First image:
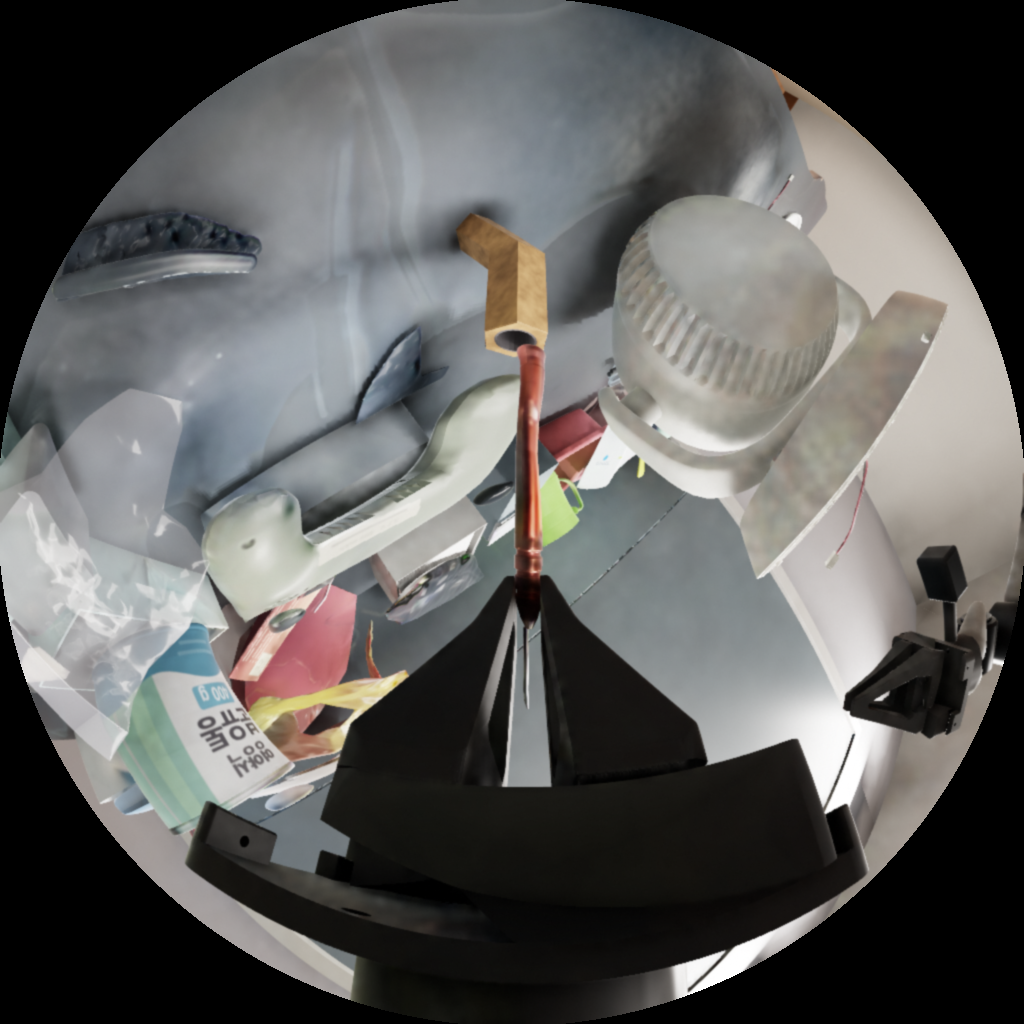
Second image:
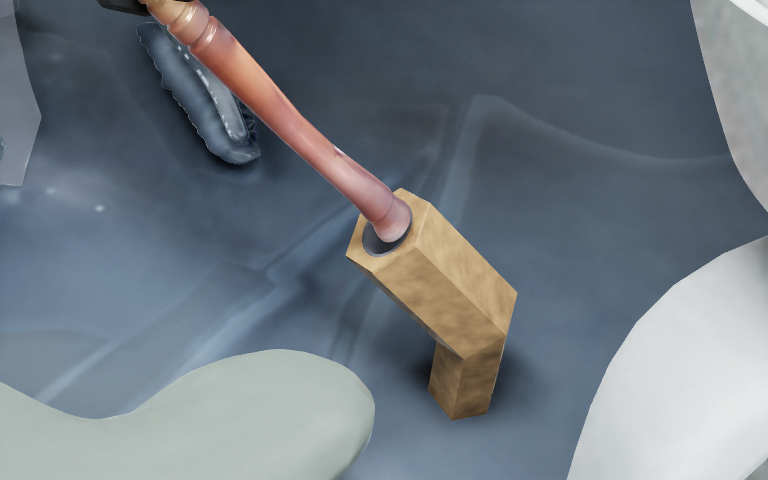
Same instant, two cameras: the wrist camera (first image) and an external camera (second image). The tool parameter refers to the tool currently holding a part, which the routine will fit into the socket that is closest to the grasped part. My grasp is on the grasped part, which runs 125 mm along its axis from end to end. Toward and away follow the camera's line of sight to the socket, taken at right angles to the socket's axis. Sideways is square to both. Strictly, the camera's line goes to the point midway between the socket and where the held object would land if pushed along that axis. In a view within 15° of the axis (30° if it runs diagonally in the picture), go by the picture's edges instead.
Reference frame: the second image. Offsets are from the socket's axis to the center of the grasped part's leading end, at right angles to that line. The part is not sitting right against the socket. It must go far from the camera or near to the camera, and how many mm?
Far from the camera, by 5 mm.

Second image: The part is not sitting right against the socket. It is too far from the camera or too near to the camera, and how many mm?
Too near to the camera, by 5 mm.
